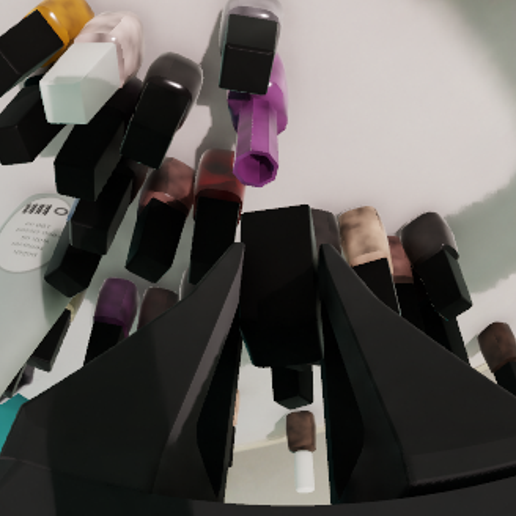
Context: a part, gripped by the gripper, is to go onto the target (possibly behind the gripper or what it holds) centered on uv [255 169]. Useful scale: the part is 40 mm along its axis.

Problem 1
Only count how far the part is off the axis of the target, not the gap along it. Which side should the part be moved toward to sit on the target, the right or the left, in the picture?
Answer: left
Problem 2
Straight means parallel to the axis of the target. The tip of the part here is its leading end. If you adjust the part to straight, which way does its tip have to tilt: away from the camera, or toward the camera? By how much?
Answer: Toward the camera, 5 degrees
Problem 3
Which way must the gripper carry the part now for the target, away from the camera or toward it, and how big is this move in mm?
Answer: Toward the camera, 6 mm.
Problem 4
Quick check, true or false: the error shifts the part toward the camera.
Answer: False
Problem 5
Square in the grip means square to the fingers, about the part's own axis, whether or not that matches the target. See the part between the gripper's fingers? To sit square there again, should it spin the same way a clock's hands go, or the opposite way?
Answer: It should spin the same way as a clock's hands, by 10°.
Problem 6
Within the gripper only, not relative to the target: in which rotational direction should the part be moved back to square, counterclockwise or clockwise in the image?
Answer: Clockwise
